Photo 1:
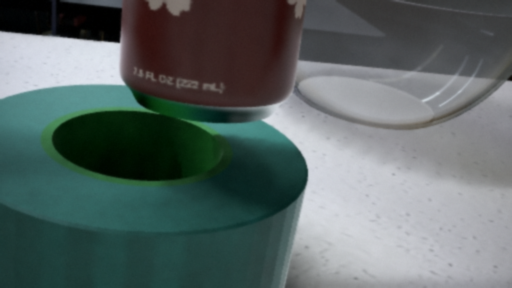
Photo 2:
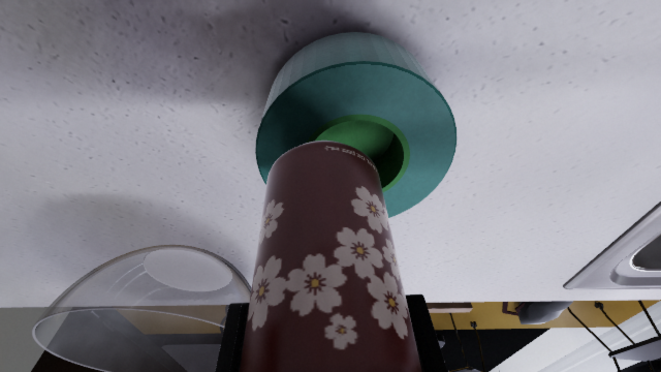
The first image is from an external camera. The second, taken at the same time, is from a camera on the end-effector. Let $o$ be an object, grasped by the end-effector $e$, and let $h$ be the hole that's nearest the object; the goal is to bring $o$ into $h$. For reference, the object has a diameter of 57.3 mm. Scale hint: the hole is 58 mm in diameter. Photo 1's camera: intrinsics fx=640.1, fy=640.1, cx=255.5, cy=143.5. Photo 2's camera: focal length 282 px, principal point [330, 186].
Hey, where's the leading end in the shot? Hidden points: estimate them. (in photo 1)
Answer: [205, 103]
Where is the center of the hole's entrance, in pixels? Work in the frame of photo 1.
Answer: [139, 141]
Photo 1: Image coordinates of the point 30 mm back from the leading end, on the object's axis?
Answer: [213, 12]
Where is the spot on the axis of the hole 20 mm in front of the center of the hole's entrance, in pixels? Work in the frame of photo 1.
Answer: [145, 87]
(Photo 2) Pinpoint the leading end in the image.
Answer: [323, 173]
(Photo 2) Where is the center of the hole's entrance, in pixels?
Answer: [355, 162]
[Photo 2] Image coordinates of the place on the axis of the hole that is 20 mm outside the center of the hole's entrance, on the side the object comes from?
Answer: [358, 185]
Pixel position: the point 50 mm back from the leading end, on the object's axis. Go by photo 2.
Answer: [326, 259]
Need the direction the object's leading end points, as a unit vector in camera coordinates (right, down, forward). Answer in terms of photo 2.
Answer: [-0.04, -0.75, 0.66]
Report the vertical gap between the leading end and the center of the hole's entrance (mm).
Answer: 18.6 mm
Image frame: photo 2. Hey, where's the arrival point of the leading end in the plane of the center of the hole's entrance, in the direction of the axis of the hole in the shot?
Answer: [323, 152]
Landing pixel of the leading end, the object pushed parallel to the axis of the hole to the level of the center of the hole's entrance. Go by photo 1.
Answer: [198, 154]
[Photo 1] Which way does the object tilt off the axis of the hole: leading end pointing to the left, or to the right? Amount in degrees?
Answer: right, 2°
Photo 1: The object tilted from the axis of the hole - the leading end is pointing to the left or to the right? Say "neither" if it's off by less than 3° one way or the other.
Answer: neither
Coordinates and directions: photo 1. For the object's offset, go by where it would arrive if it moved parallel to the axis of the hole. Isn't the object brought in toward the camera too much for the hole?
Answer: Yes
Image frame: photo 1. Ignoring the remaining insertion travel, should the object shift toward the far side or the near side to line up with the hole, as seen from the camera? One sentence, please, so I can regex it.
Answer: It should shift toward the far side.
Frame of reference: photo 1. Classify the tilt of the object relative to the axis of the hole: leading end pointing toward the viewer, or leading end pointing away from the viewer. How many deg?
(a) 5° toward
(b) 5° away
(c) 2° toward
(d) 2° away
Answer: a
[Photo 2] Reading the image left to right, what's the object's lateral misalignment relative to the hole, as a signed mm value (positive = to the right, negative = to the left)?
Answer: -18.7 mm
